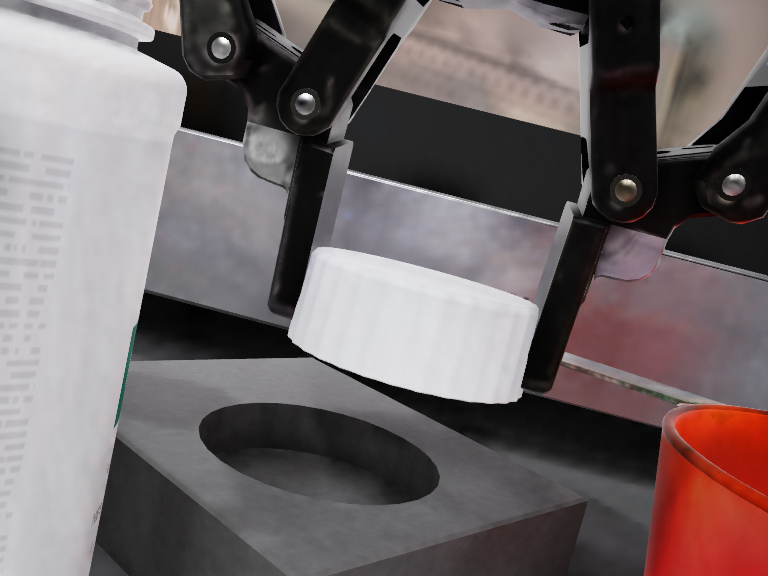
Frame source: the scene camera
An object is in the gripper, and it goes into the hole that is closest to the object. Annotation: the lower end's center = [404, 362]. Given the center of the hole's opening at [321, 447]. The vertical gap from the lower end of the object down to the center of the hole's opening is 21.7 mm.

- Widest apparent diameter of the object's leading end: 240 px
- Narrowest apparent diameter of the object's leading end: 44 px
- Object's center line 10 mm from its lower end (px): [416, 318]
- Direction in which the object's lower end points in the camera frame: [-0.25, 0.96, 0.10]
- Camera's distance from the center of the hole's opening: 18.1 cm
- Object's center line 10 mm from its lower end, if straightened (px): [415, 318]
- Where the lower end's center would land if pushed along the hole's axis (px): [380, 456]
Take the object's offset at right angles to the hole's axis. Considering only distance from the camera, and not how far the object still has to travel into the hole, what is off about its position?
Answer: It is too far from the camera
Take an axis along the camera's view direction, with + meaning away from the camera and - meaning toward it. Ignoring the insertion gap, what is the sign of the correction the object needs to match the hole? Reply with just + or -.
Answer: -
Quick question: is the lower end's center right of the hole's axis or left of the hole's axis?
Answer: Right
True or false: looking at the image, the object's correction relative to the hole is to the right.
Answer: False
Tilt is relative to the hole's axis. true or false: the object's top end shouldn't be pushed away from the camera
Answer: true
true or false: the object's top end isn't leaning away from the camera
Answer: false
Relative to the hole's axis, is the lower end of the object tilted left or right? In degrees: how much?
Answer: 1 degree left
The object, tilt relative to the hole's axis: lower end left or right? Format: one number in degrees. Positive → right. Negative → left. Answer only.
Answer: -1
